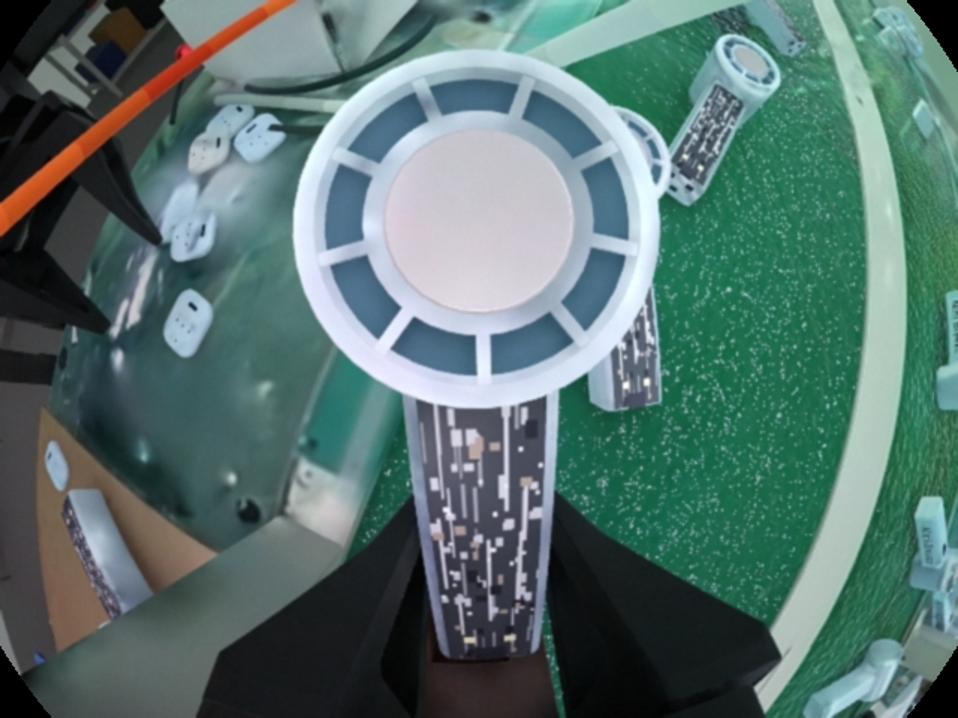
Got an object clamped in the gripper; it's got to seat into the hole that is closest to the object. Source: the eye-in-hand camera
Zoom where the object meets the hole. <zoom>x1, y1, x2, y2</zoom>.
<zoom>280, 258, 740, 718</zoom>
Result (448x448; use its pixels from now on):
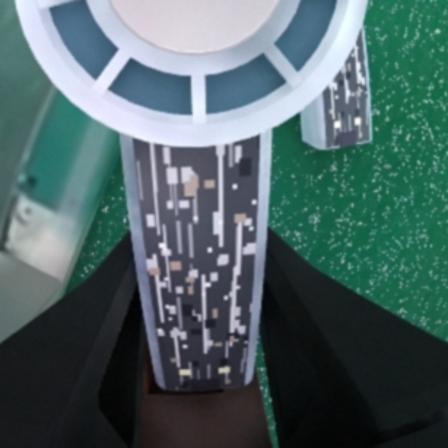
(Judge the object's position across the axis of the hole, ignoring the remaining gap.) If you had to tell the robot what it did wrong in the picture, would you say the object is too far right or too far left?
I'd say it's too far right.
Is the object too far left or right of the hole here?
right
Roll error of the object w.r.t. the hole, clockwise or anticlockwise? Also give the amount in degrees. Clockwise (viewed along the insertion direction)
0°
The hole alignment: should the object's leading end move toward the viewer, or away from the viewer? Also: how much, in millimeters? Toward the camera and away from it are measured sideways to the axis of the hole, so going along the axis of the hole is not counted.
1.8 mm away
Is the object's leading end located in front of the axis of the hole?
Yes
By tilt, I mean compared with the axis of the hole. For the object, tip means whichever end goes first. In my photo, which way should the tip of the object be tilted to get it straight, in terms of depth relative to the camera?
Toward the camera
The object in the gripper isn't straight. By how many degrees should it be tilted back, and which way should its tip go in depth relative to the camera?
2°, tip toward the camera
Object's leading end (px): [202, 355]
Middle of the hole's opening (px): [183, 359]
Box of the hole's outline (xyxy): [133, 325, 235, 394]
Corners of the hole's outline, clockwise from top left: [140, 327], [225, 325], [235, 392], [133, 394]
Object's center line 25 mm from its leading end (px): [201, 307]
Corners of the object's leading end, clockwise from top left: [158, 324], [242, 320], [255, 386], [155, 392]
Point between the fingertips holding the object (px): [198, 237]
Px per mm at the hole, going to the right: 2.9
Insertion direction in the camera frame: [0.01, 0.98, 0.22]
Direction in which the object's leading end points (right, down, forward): [0.03, 0.97, 0.24]
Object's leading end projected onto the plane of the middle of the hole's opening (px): [202, 362]
